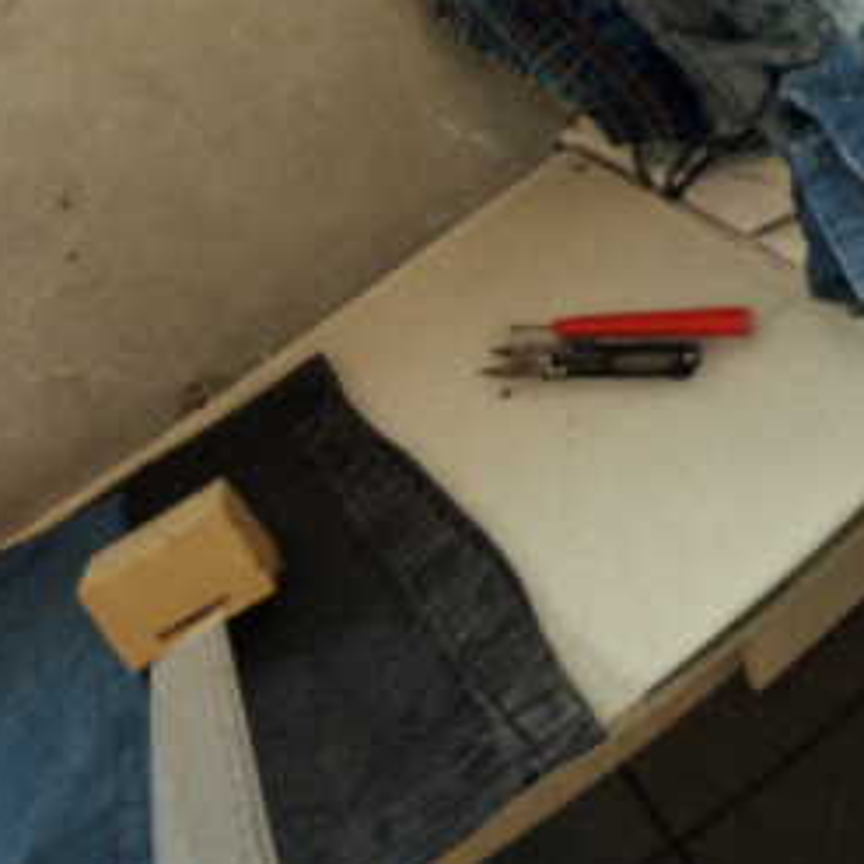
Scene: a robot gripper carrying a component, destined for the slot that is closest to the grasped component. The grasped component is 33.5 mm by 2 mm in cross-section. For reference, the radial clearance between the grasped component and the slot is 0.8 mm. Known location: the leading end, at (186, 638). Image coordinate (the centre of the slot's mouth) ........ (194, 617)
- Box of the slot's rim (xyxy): [155, 591, 230, 641]
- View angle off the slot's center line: 22 degrees
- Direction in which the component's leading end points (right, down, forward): [-0.06, -0.11, 0.99]

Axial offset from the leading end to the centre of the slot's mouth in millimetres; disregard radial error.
Hard to tell from this far: probably 19 to 59 mm. A closer look would help.
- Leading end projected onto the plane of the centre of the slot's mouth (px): (191, 603)

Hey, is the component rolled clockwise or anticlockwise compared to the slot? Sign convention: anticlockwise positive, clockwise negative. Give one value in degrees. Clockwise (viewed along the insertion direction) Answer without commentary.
10

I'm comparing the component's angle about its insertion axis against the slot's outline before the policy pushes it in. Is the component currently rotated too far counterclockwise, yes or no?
Yes.

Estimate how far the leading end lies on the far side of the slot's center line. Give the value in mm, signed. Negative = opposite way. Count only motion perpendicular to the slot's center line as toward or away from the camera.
-5.8

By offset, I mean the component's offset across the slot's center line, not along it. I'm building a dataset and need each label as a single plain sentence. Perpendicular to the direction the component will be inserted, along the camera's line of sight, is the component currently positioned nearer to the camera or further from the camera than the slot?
It is positioned nearer to the camera.
